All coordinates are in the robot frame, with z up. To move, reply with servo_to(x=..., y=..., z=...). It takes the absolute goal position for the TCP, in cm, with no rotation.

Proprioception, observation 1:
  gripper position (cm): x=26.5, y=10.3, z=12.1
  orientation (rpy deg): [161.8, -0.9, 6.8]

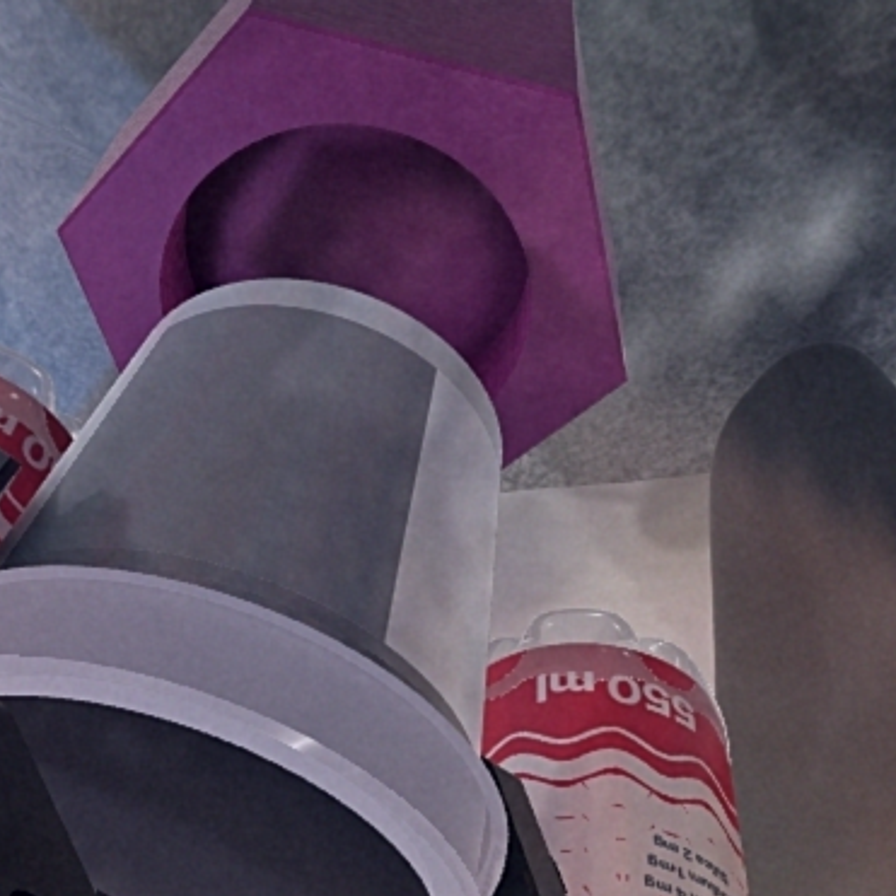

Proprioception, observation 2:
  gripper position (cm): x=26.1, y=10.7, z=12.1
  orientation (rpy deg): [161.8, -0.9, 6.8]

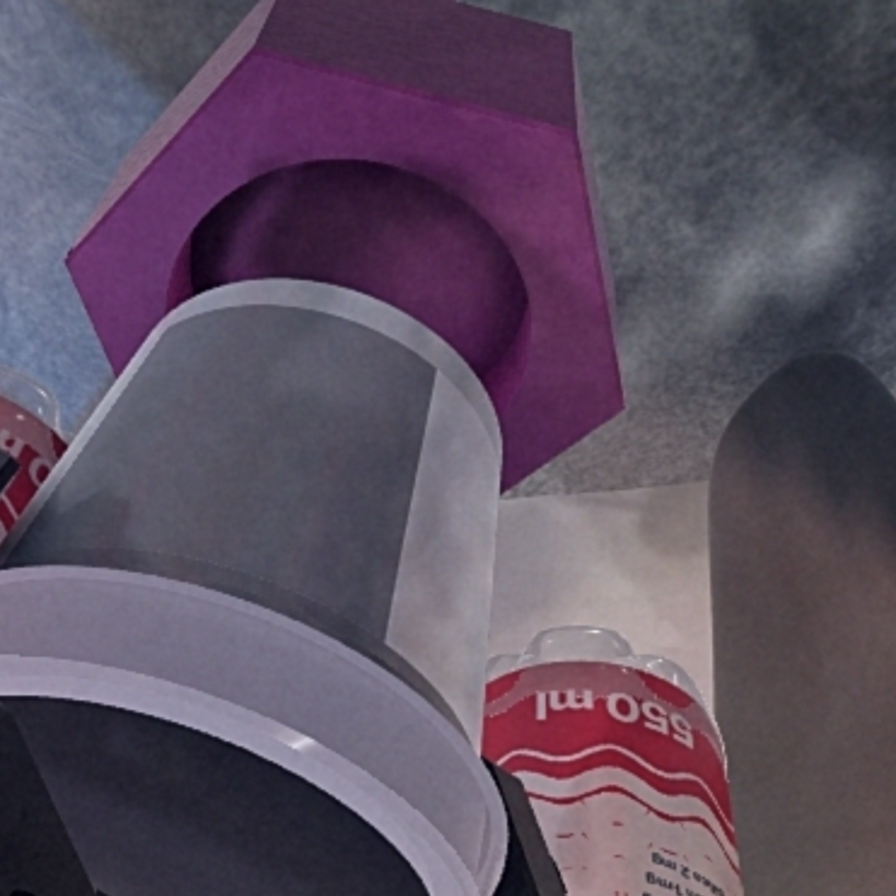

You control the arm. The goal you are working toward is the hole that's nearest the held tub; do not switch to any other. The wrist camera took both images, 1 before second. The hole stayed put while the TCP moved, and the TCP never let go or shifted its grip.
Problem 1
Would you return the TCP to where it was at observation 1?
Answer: servo_to(x=26.5, y=10.3, z=12.1)
